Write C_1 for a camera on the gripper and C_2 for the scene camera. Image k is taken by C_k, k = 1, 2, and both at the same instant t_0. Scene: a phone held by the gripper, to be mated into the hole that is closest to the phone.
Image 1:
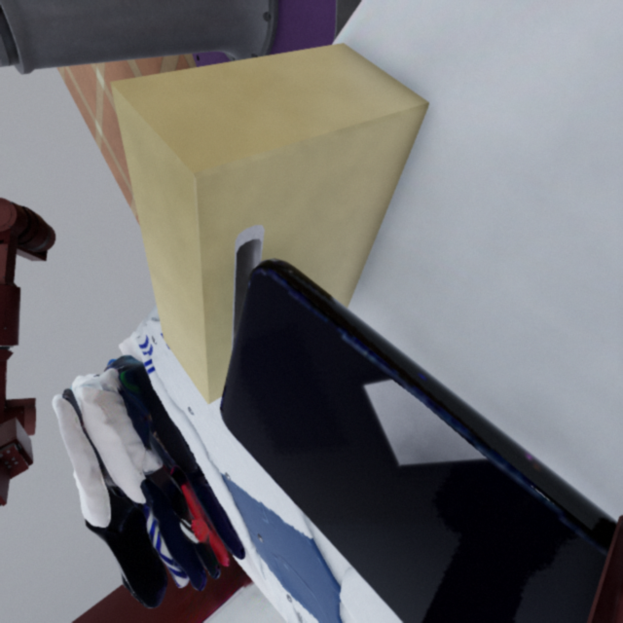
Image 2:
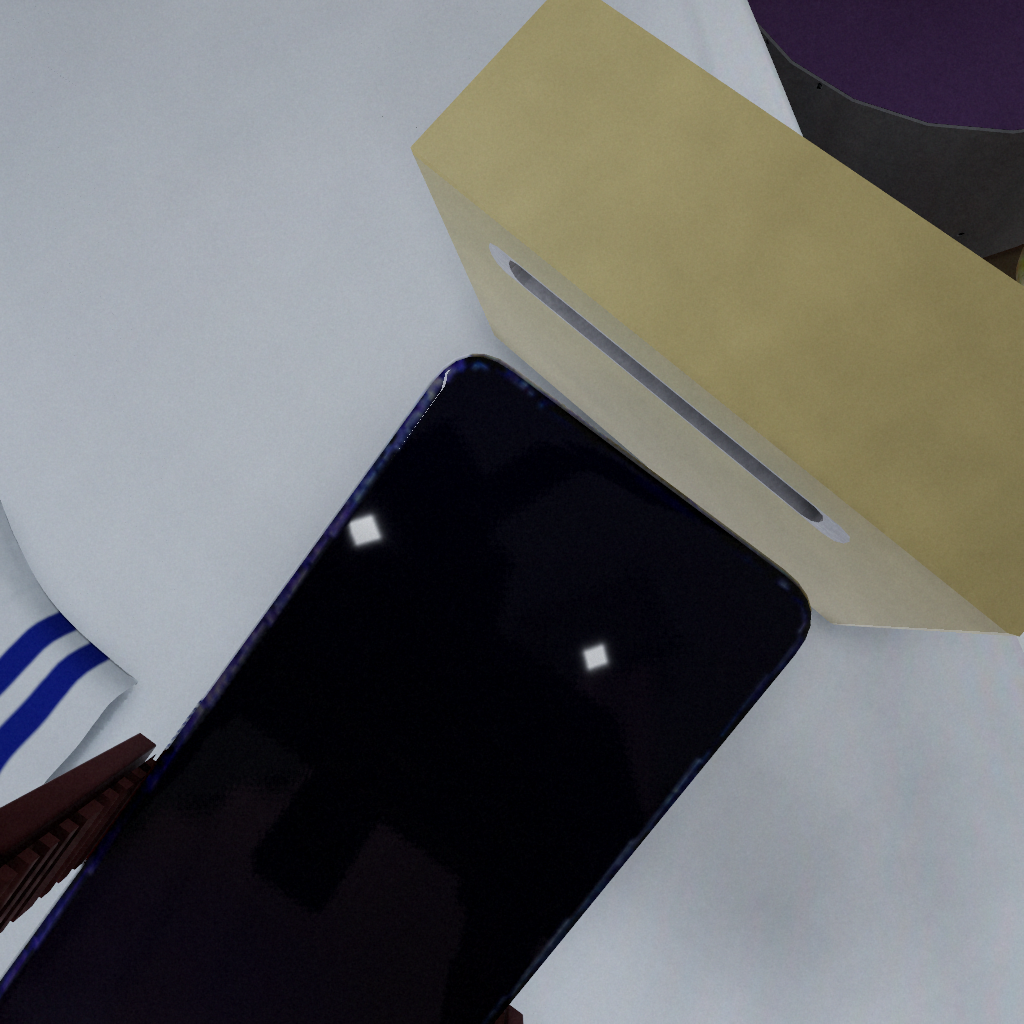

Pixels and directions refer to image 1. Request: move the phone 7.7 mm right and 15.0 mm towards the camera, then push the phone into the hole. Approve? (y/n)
No. That move goes the wrong way. Tilt the phone's tail end 7 deg left and 2 deg away from the camera, pivoting on its leading end. Twist it 13 deg counterclockwise, as seen from its tail end. Move the phone 7.7 mm right and 15.0 mm away from the camera. Then slide it straight in.
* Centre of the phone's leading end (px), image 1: (238, 344)
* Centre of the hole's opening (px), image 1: (244, 315)
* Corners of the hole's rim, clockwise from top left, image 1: (236, 246), (262, 235), (249, 360), (232, 370)
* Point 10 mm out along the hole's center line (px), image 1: (260, 334)
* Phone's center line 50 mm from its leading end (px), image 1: (357, 459)
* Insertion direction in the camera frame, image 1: [-0.62, -0.69, 0.38]
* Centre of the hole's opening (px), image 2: (655, 386)
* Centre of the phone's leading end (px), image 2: (650, 469)
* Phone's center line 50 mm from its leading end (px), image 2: (469, 705)
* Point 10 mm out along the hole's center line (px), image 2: (618, 425)
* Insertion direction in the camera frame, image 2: [0.68, -0.73, 0.00]
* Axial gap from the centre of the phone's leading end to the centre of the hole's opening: 14.7 mm
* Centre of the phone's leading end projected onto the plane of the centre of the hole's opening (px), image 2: (711, 403)
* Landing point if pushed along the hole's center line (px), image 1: (213, 312)
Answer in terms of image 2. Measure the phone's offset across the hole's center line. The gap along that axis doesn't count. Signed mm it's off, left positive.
-9.2 mm
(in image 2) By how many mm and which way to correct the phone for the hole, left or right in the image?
9.2 mm left
